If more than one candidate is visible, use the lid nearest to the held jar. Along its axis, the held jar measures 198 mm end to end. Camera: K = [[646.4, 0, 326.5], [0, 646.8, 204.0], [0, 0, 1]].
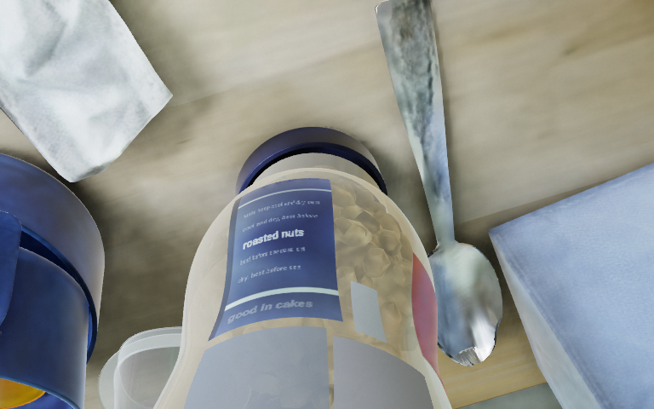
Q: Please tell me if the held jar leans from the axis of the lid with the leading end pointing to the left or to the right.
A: right
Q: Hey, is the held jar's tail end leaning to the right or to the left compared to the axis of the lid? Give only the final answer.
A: left
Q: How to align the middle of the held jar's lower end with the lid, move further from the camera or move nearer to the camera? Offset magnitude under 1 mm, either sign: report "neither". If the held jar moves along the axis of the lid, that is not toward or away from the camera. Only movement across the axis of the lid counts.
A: neither
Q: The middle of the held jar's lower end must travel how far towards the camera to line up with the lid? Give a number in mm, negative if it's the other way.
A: -0.2
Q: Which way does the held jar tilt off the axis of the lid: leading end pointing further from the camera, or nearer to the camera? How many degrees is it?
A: further, 6.8°
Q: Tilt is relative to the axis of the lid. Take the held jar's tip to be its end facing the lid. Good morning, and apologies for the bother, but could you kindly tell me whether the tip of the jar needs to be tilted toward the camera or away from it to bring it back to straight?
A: Toward
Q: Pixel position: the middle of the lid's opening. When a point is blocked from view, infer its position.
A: (313, 211)
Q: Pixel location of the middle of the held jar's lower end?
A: (315, 220)
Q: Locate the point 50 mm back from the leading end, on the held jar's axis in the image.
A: (314, 286)
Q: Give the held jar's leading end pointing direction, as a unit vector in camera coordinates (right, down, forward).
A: [-0.01, -0.45, 0.90]
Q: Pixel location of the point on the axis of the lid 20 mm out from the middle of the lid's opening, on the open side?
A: (319, 238)
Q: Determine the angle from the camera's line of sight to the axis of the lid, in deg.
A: 33.2°
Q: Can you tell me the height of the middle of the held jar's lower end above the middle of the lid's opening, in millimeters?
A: 7.0 mm
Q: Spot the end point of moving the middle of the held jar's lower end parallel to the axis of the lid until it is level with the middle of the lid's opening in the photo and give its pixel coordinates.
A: (313, 211)
